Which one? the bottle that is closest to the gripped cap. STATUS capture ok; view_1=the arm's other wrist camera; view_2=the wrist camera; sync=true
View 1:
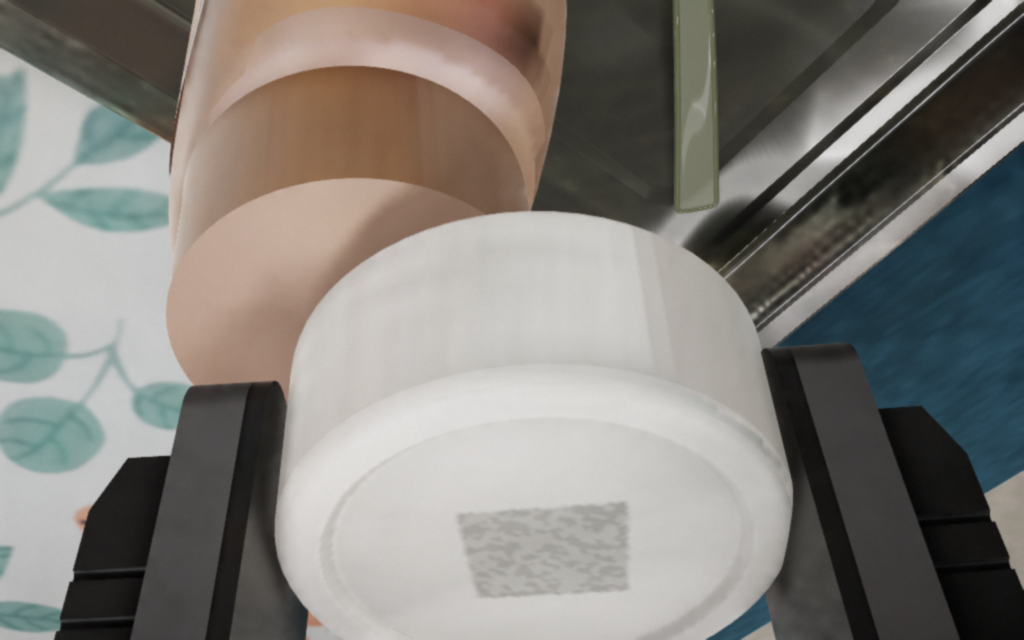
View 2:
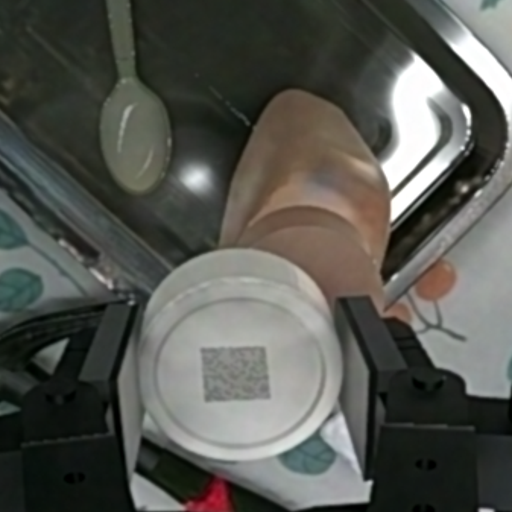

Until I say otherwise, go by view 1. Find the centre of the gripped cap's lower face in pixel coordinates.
(527, 390)
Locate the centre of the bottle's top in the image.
(360, 329)
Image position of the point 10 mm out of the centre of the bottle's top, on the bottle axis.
(360, 406)
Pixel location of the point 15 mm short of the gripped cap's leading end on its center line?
(535, 528)
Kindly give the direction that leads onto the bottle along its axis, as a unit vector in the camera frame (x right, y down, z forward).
[-0.10, -0.69, 0.71]
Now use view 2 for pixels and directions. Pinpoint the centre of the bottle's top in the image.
(305, 302)
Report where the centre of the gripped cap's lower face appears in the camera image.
(237, 338)
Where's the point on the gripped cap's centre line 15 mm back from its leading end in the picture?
(239, 370)
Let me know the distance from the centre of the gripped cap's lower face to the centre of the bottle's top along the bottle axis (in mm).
12.9 mm
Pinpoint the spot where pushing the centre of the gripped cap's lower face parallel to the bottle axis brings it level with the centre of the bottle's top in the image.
(239, 315)
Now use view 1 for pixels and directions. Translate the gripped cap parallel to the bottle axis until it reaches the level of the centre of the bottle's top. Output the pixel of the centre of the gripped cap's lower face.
(512, 291)
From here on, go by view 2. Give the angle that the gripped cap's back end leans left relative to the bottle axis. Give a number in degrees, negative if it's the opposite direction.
-4
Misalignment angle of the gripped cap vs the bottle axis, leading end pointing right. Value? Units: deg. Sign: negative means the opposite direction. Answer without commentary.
-4
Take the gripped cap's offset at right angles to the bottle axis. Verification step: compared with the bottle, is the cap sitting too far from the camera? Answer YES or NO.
YES
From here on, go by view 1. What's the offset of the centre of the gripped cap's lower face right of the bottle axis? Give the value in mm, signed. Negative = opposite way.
15.0
